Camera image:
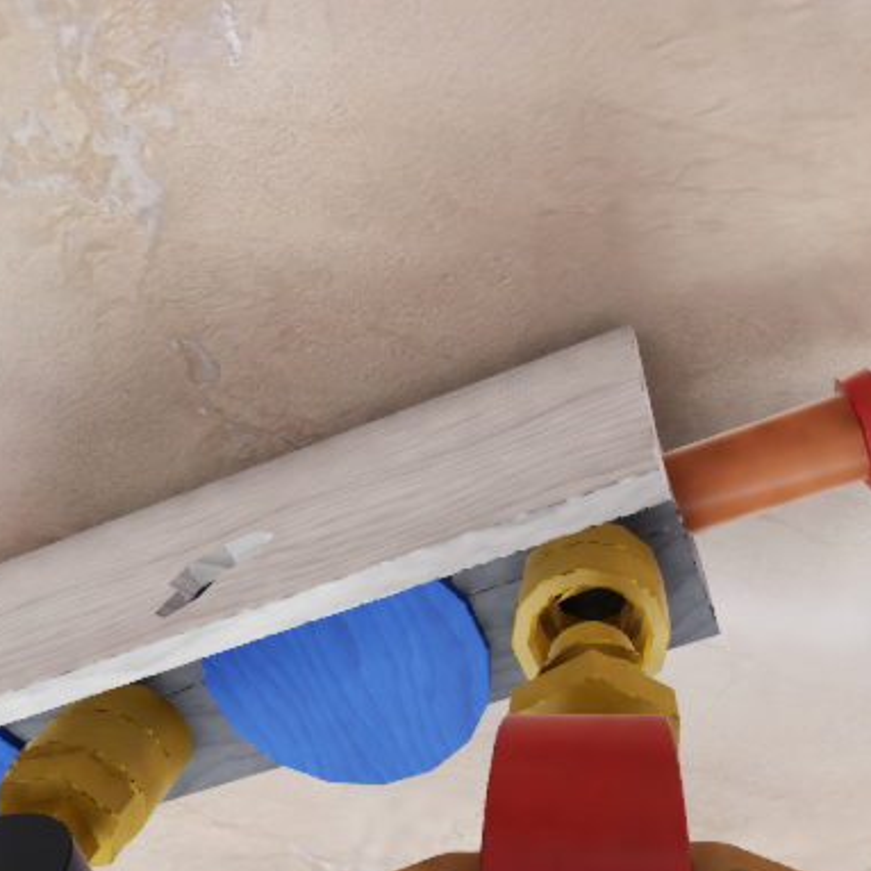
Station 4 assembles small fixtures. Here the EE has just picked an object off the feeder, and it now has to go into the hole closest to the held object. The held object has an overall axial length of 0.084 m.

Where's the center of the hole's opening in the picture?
(590, 639)
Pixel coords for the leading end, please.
(592, 654)
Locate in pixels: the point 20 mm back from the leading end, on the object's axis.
(593, 722)
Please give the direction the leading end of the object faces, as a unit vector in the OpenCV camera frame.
[0.02, -0.39, 0.92]
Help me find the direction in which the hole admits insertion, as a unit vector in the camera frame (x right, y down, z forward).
[0.04, -0.41, 0.91]
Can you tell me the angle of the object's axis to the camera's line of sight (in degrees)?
31
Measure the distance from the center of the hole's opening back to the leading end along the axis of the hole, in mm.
10
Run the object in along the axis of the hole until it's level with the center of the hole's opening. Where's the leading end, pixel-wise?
(592, 626)
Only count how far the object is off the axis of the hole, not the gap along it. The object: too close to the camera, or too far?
Too close
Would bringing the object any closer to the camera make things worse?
Yes
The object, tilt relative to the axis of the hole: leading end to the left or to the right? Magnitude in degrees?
1 degree left
